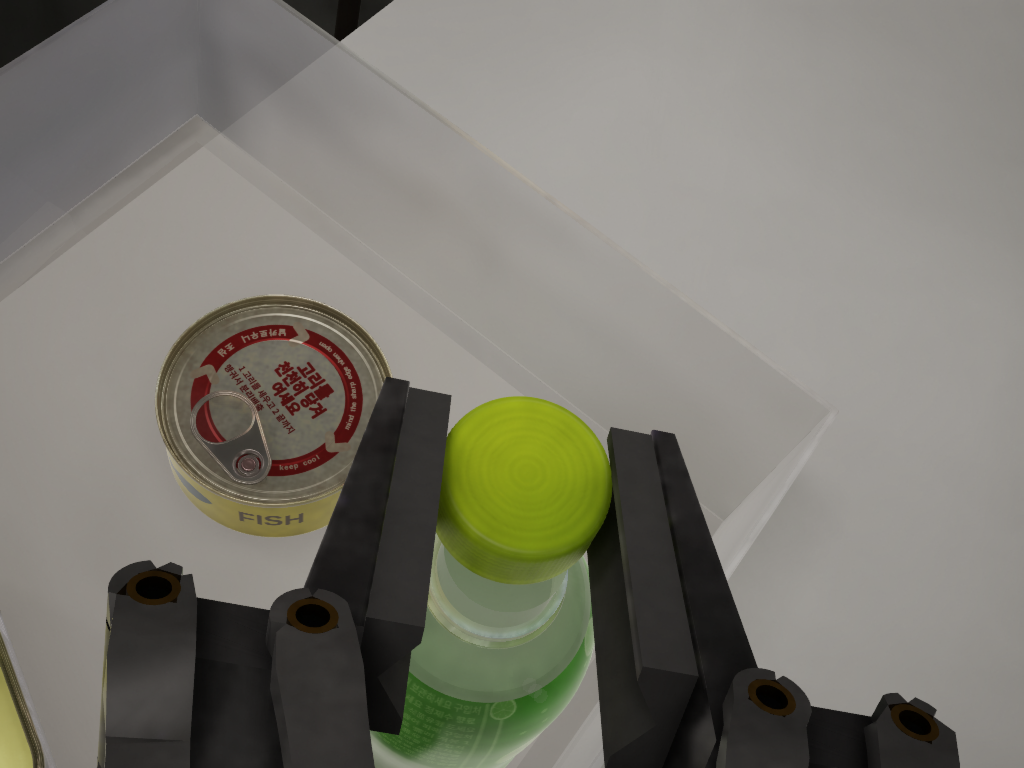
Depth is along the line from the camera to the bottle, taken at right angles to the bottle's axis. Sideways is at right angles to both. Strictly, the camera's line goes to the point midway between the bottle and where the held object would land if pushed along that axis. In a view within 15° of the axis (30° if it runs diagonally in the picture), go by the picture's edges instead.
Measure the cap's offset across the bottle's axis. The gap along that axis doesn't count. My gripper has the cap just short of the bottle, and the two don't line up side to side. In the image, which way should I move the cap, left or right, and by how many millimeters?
Right, 3.0 mm
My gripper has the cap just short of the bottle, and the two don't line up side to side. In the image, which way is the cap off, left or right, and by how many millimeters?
Left, 3.0 mm
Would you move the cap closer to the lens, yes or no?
No
